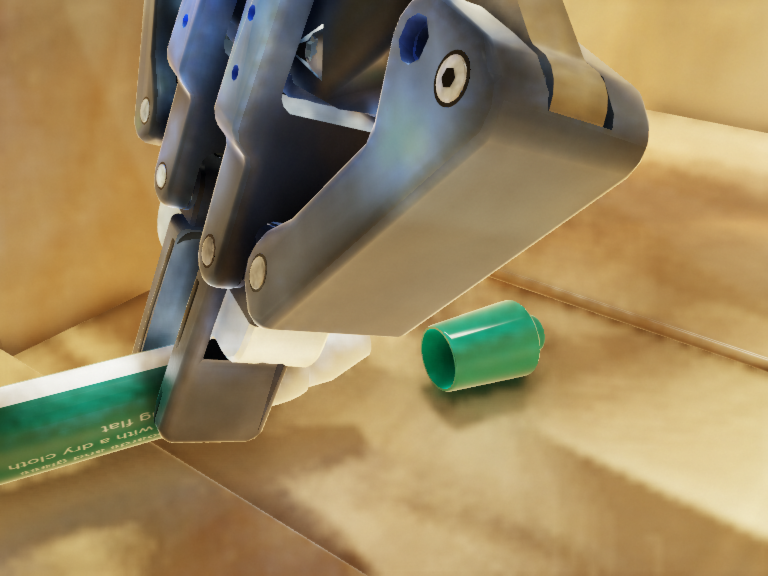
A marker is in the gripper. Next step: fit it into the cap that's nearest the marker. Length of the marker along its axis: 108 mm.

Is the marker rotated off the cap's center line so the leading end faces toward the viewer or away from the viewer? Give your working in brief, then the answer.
If it were straight, the marker would be seen about 66° from end-on
It's seen about 68° from end-on
Its back end leans 68 - 66 = 2° away from the viewer, so its leading end points toward the viewer
Answer: Toward

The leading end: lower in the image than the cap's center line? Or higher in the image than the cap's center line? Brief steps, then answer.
Leading end at (363, 338), cap at (438, 358)
Gap along the axis ≈ 18.1 mm
Pushed straight in, it lands at (431, 321)
Its miss has a component of 38.2 px toward the top of the picture
Scale that way ≈ 4.26 px/mm
Offset = 38.2 / 4.26 = 9.0 mm
Answer: Higher

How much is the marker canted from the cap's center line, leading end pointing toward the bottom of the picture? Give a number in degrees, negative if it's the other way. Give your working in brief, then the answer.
Leading end at (363, 338)
50 mm back along its center line: (140, 398)
If it were straight, that would be at (140, 393)
The difference has a component of 4.0 px toward the bottom of the picture
At about 5.0 px/mm, that's 4.0 / 5.0 = 0.8 mm
Its back end leans asin(0.8 / 50) = 1° that way, so its leading end points toward the top of the picture
Answer: -1

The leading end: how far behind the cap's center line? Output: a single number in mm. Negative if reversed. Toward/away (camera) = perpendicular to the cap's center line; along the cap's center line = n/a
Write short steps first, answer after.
Leading end at (363, 338), cap at (438, 358)
Gap along the axis ≈ 18.1 mm
Pushed straight in, it lands at (431, 321)
Its miss has a component of 3.5 px toward the viewer
Scale that way ≈ 2.04 px/mm
Offset = 3.5 / 2.04 = 1.7 mm
Answer: -1.7
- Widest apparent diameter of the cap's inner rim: 62 px
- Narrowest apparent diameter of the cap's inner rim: 29 px
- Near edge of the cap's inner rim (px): (453, 355)
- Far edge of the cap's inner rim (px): (423, 361)
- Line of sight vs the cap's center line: 61°
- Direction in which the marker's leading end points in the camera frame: [0.89, -0.22, 0.40]
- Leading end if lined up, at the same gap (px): (370, 377)
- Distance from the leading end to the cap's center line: 9.1 mm
